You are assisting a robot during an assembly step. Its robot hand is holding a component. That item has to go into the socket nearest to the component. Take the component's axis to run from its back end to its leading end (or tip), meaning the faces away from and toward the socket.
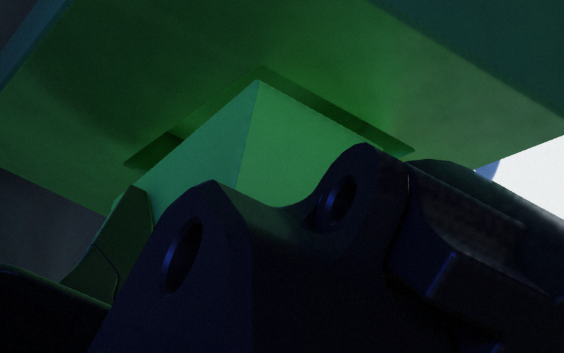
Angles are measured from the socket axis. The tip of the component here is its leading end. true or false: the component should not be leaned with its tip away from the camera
true
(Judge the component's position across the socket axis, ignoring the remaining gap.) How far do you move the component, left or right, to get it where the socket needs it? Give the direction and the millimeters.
2 mm right
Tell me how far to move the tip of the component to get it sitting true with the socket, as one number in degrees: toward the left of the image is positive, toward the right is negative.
-4°
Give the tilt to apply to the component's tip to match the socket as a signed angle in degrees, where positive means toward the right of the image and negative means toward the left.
+4°
